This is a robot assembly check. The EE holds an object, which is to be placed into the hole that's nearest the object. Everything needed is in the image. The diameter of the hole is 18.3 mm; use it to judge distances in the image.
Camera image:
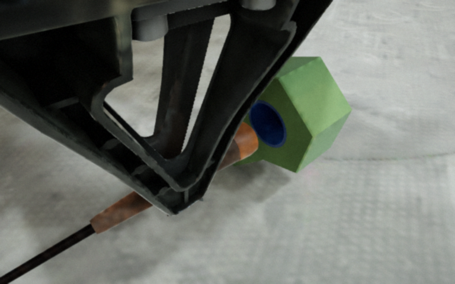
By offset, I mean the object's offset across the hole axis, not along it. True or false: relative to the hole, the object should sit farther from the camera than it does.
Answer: False
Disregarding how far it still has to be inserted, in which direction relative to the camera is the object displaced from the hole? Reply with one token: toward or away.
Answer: away
